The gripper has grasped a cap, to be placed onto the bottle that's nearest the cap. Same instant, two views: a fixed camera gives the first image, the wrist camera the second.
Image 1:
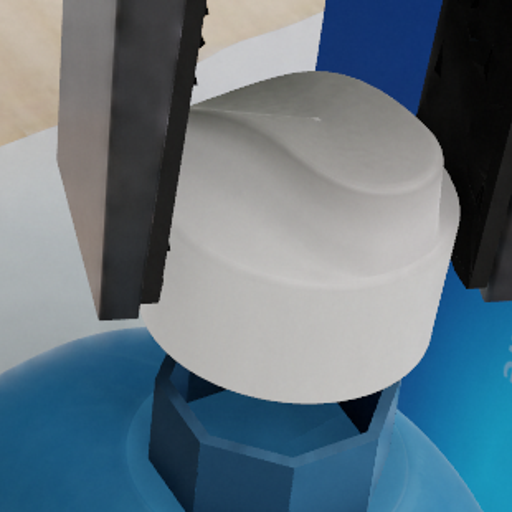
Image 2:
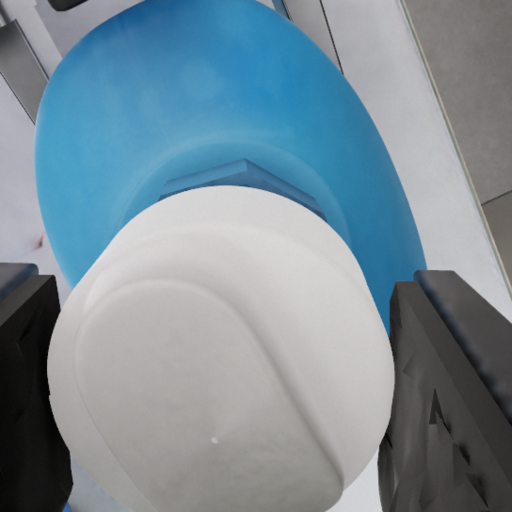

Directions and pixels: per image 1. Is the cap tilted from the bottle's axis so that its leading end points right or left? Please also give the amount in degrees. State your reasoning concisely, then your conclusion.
Leading end at (285, 305)
20 mm back along its center line: (311, 153)
If it were straight, that would be at (304, 163)
The difference has a component of 6.2 px right
At about 9.88 px/mm, that's 6.2 / 9.88 = 0.6 mm
Its rear end leans asin(0.6 / 20) = 2° that way, so its leading end points left
Final answer: left, 2 deg
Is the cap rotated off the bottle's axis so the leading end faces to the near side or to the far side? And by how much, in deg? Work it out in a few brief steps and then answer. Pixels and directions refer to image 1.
If it were straight, the cap would be seen about 47° from end-on
It's seen about 51° from end-on
Its rear end leans 51 - 47 = 4° to the far side, so its leading end points to the near side
Final answer: near side, 4 deg
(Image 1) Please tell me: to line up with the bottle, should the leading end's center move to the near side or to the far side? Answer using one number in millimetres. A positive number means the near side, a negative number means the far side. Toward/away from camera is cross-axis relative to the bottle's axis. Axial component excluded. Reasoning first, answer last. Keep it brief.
Image 1: leading end at (285, 305), bottle at (279, 376)
Image 2: leading end at (229, 328), bottle at (234, 285)
Let g be the gap along the axis, d the offset away from image 1's camera, and s the offset to the right in image 1
s ≈ -0.3 mm
In image 1 it looks 7.5 mm out along the axis: 0.71 g + 0.7 d = 7.5
In image 2 it looks 4.7 mm out along the axis: 0.26 g + 0.91 d - 0.33 s = 4.7
Solving: g = 7.8 mm, d = 2.8 mm
Final answer: 2.8
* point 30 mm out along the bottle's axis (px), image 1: (306, 164)
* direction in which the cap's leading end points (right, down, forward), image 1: [-0.17, 0.74, 0.66]
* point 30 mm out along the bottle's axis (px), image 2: (237, 380)
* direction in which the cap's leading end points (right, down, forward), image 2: [0.01, -0.42, 0.91]
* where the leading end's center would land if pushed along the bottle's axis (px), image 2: (229, 307)
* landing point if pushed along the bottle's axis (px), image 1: (279, 358)
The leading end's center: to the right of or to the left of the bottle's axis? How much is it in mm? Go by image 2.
left, 0.6 mm
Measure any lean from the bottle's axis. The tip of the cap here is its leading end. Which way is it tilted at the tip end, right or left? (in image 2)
right
